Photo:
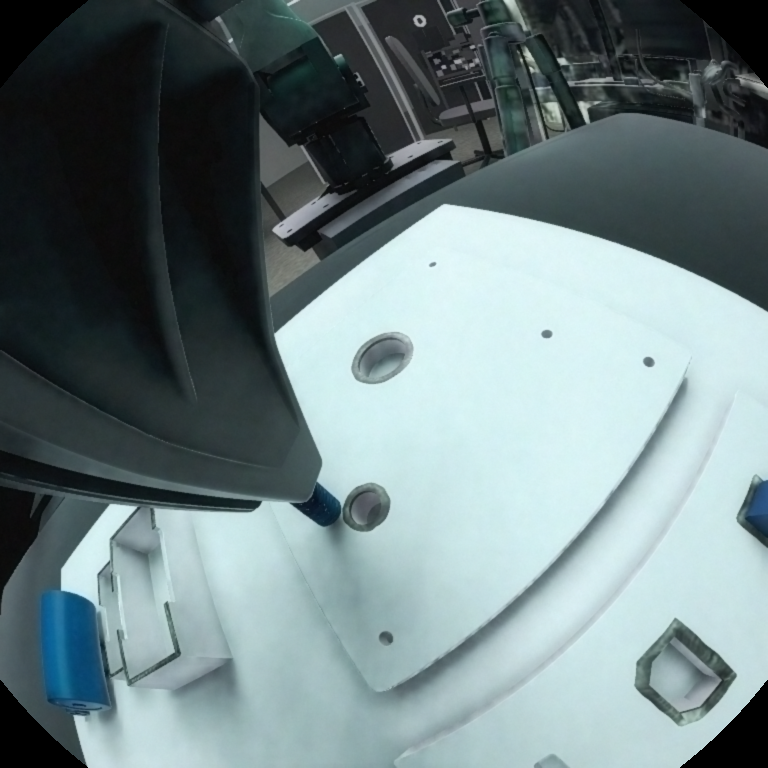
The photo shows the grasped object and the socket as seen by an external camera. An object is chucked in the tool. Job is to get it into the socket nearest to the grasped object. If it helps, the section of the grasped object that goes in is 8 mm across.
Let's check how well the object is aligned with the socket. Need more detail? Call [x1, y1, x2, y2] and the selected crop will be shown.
[290, 450, 440, 600]
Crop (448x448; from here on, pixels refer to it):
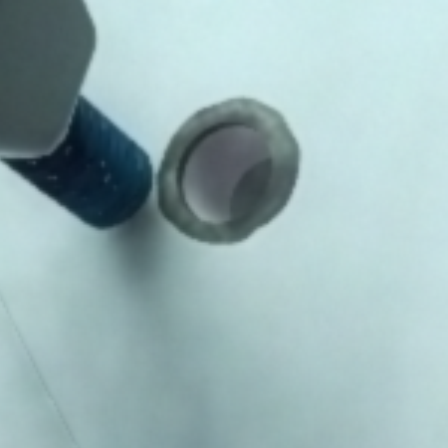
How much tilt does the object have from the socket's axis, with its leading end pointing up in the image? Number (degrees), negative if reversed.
-7.0
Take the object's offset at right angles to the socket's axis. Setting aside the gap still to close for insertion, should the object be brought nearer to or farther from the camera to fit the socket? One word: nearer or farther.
nearer
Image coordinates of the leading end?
(115, 187)
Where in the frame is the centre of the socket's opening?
(223, 171)
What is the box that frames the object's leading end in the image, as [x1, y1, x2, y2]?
[75, 145, 157, 231]
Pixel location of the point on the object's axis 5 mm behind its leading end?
(82, 161)
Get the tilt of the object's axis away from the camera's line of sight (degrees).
42.2 deg
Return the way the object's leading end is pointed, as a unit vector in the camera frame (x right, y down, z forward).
[0.41, 0.68, 0.60]
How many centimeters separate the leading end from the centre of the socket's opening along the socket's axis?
0.31 cm
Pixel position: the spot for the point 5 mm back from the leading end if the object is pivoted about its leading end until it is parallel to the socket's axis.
(81, 169)
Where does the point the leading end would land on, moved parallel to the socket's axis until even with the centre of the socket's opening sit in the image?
(135, 197)
